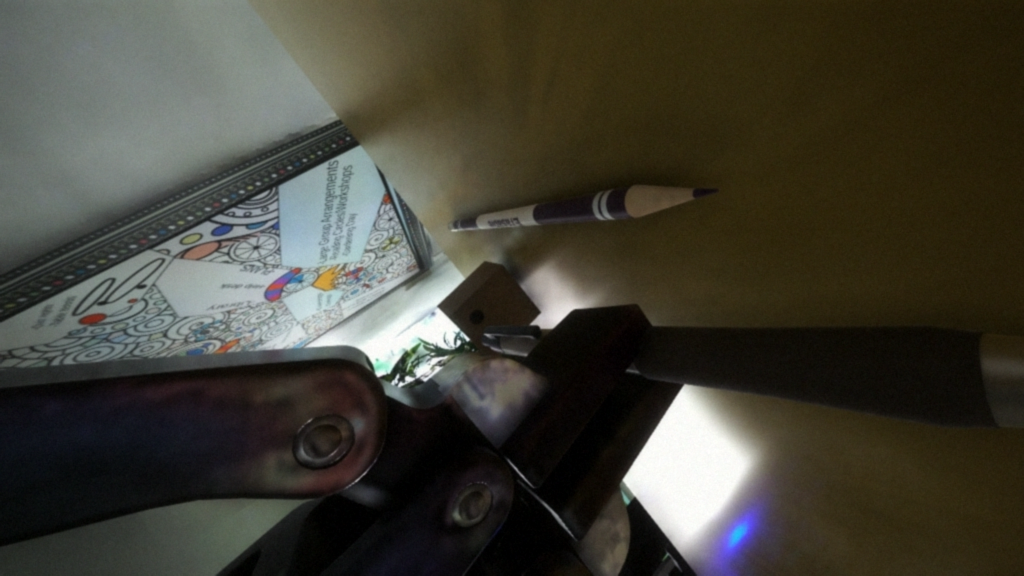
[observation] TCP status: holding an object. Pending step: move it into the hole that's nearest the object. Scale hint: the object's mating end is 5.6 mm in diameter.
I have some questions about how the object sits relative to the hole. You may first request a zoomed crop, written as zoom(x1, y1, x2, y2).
zoom(410, 280, 530, 400)
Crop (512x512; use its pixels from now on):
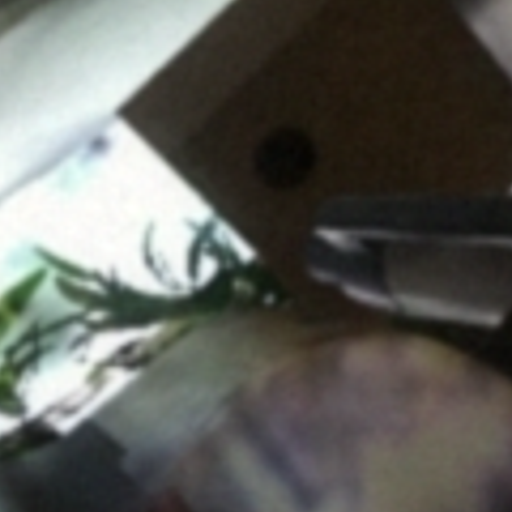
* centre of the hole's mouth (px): (285, 158)
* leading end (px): (326, 253)
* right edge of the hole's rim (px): (316, 155)
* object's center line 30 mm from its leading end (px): (464, 263)
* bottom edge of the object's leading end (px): (329, 280)
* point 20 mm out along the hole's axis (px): (340, 199)
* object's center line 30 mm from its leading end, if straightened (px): (449, 360)
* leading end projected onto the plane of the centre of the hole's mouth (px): (235, 174)
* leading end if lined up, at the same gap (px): (385, 232)

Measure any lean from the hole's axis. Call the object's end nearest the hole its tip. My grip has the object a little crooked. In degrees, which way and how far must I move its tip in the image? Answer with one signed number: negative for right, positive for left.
-4°

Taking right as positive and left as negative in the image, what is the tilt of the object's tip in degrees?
-4°

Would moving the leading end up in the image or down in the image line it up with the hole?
up

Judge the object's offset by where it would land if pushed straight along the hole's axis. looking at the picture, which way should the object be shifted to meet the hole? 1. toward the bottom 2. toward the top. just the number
2

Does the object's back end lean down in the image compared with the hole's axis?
no

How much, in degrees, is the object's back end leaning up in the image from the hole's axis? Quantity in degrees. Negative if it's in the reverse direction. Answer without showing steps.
15

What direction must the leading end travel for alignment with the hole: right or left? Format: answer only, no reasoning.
right

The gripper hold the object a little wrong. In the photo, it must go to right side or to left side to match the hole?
Right side
